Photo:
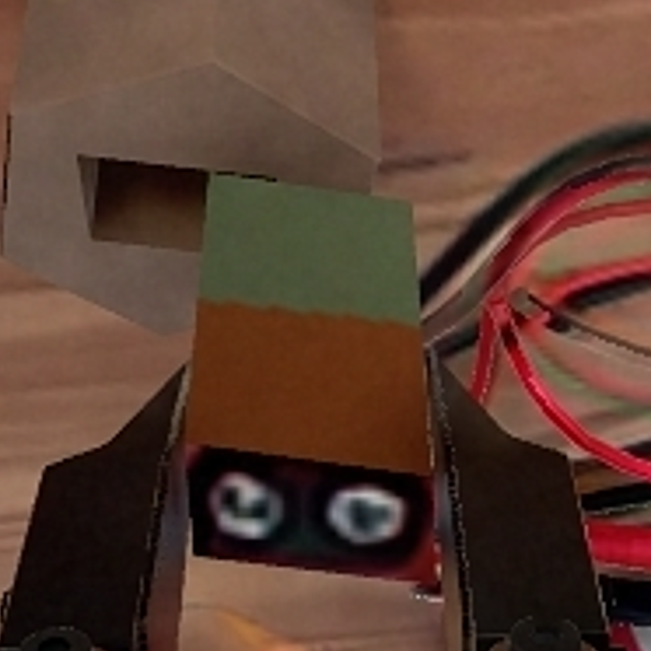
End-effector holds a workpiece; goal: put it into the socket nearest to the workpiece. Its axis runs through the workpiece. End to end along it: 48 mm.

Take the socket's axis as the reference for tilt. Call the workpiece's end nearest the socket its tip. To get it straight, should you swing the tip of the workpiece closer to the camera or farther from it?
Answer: closer
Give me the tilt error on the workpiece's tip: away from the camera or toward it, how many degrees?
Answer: Away from the camera, 11°
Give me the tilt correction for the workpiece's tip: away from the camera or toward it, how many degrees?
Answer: Toward the camera, 11°
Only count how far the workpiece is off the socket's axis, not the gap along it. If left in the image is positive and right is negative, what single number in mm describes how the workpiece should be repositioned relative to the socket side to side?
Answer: +17.2 mm
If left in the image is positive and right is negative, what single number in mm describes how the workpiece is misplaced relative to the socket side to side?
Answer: -17.2 mm
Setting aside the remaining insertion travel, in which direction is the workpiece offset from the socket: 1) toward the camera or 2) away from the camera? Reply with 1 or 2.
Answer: 1
